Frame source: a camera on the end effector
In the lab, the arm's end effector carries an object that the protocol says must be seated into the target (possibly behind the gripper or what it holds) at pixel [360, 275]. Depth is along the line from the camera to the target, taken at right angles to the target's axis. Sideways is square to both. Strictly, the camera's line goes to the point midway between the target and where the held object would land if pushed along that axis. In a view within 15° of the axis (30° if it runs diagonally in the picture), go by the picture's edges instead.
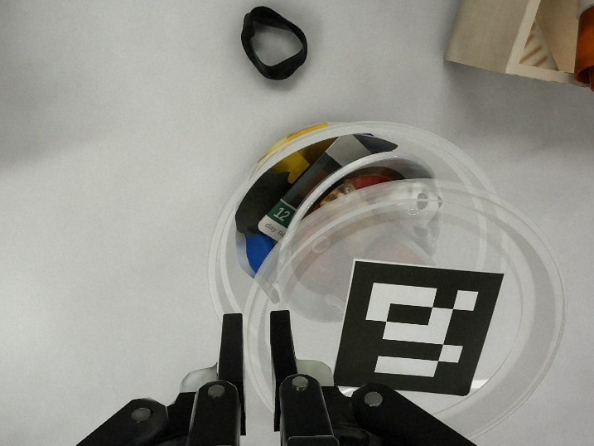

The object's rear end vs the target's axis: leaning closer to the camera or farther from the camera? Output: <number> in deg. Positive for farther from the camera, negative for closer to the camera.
-1

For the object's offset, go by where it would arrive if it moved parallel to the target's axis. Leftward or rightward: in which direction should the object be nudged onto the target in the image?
Leftward

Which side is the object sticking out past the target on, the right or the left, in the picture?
right

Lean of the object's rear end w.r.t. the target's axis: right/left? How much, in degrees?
0°

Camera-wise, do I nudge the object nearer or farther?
nearer

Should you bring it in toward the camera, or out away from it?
In toward the camera
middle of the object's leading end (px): (399, 325)
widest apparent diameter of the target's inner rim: 290 px
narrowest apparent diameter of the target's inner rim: 249 px
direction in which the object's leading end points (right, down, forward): [-0.04, -0.35, 0.93]
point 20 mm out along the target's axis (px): (372, 304)
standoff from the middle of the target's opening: 7.1 mm
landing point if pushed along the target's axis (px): (394, 314)
